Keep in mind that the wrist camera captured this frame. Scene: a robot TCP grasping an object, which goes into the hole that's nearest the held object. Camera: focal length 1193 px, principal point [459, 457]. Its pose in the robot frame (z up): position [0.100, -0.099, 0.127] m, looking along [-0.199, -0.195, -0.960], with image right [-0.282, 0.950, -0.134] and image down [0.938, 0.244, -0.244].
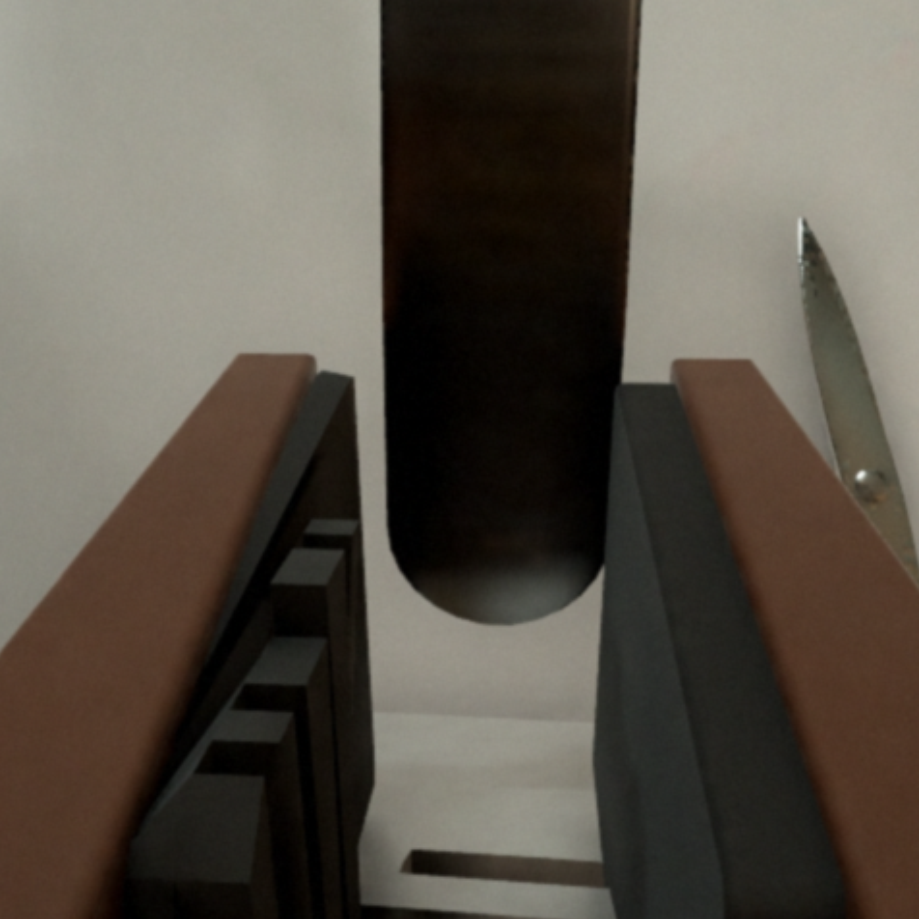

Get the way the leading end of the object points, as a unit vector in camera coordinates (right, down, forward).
[0.00, 0.90, 0.43]
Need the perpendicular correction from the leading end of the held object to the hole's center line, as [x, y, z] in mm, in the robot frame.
[1.1, 3.2, 6.2]
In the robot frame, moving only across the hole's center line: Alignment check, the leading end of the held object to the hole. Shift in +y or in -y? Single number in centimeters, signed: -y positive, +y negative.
-0.32
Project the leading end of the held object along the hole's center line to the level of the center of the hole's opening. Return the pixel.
[495, 825]
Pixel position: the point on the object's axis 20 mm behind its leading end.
[504, 284]
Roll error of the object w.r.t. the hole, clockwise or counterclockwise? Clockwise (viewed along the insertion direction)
counterclockwise
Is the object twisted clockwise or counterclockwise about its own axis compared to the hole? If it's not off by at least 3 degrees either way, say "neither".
counterclockwise
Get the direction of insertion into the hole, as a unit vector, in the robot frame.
[0.93, 0.23, -0.28]
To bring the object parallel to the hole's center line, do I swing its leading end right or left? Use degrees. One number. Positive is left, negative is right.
-1
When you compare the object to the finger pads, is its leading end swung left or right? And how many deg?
0 degrees
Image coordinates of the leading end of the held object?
[497, 615]
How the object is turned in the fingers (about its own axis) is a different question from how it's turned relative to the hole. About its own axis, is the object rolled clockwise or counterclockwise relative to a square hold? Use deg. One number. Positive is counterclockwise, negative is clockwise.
-1
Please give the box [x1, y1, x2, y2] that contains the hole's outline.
[396, 848, 670, 893]
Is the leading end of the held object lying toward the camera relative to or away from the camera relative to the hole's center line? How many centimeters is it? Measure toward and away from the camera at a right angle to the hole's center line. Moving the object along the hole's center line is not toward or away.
away, 0.67 cm
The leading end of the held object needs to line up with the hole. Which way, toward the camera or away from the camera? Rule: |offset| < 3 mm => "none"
toward
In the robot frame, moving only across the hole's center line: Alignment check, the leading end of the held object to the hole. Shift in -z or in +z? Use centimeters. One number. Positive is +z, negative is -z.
0.62
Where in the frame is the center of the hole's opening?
[534, 869]
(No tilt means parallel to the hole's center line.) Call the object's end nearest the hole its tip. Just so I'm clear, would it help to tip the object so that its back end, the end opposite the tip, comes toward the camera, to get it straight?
No
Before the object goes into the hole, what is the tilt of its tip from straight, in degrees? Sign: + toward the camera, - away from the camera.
-23°
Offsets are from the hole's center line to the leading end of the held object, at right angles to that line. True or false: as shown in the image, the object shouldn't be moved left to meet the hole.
True
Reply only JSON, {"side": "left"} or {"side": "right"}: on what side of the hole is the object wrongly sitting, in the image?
{"side": "left"}
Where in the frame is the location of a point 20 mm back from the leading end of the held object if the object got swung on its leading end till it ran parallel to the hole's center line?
[501, 270]
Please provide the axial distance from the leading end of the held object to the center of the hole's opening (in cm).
1.24 cm
